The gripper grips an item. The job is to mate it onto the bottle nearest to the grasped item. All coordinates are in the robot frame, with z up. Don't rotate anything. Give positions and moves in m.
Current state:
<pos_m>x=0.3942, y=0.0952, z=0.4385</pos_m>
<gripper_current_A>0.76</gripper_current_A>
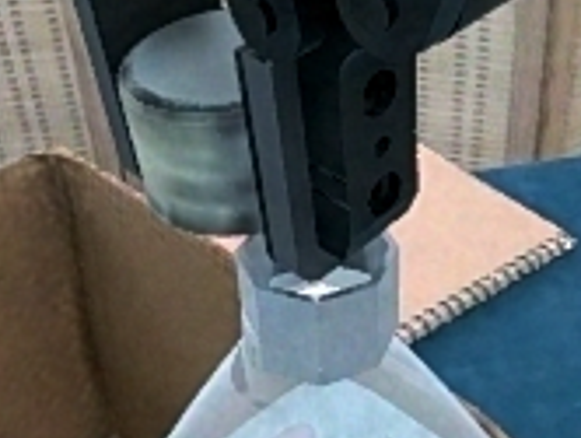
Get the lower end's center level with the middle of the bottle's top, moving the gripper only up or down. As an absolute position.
x=0.3942, y=0.0952, z=0.4267
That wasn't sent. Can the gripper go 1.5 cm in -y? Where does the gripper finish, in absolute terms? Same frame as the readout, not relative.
x=0.3942, y=0.0802, z=0.4385
